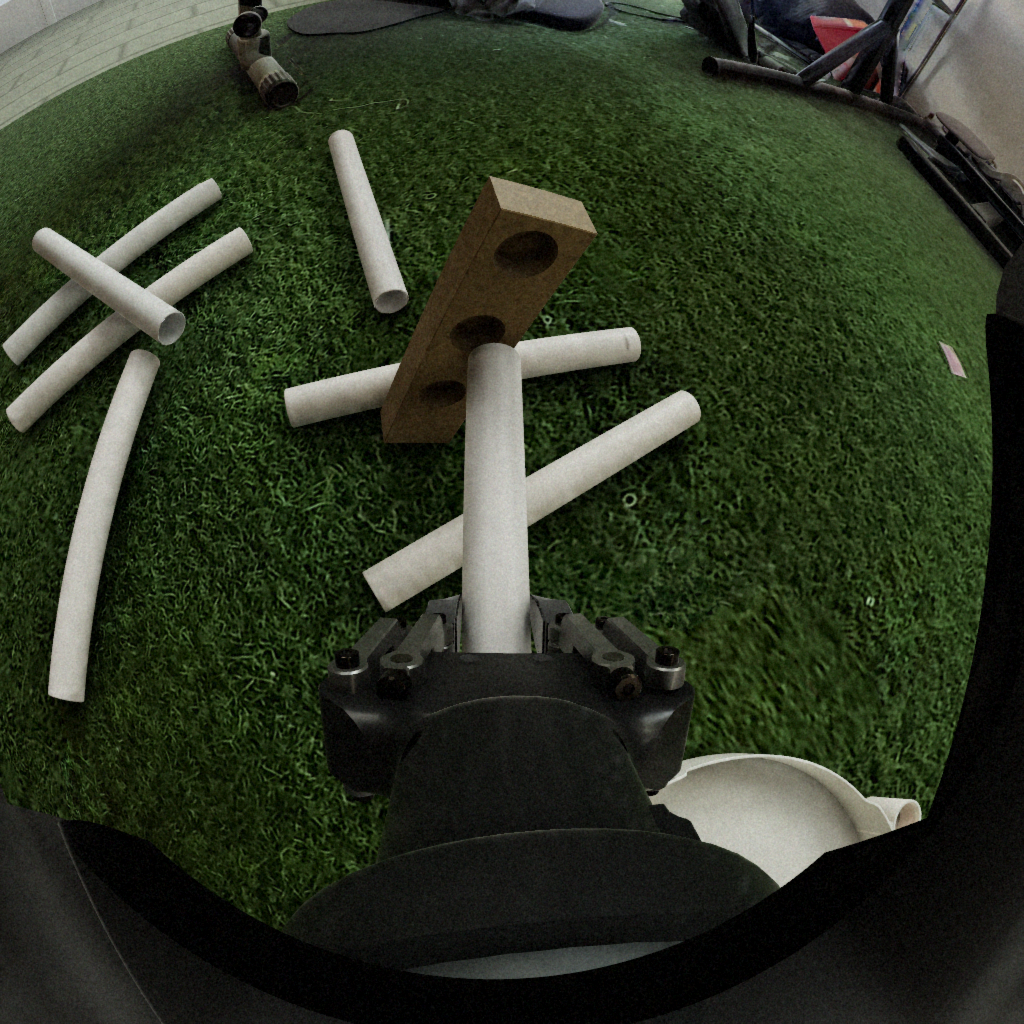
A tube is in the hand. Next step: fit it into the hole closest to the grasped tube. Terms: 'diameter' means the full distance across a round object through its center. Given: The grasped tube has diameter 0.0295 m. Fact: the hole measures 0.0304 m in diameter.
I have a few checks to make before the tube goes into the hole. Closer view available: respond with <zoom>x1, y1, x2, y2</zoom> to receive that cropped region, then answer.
<zoom>360, 240, 640, 520</zoom>
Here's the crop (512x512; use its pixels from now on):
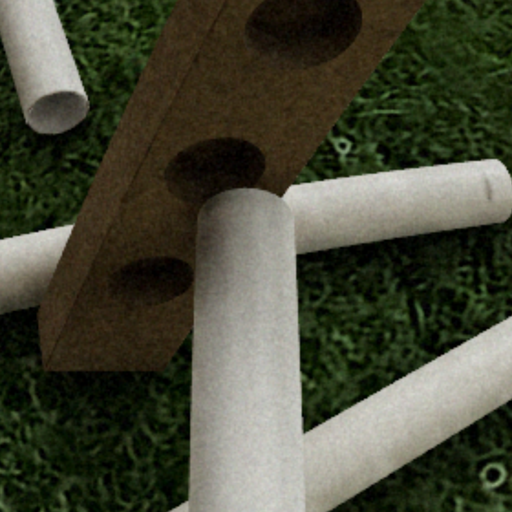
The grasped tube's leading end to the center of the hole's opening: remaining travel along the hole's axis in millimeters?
5.9 mm
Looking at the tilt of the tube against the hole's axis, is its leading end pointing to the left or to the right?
right
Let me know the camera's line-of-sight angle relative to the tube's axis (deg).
48
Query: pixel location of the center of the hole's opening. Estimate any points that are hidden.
[214, 171]
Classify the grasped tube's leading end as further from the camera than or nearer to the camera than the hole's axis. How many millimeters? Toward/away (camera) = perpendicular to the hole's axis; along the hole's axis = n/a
19.6 mm further
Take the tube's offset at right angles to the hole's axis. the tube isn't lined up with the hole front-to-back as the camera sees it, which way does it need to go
forward, toward the camera
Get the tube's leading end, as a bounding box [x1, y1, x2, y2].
[197, 187, 293, 250]
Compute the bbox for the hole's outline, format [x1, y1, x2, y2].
[163, 137, 265, 203]
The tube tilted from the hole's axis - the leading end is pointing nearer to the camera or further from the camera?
further
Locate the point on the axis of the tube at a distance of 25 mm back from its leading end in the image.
[245, 283]
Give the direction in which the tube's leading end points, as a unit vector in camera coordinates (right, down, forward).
[-0.02, -0.90, 0.43]
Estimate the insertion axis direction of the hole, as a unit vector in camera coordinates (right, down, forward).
[-0.21, -0.93, 0.32]
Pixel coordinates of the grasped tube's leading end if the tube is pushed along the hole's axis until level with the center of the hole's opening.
[241, 205]
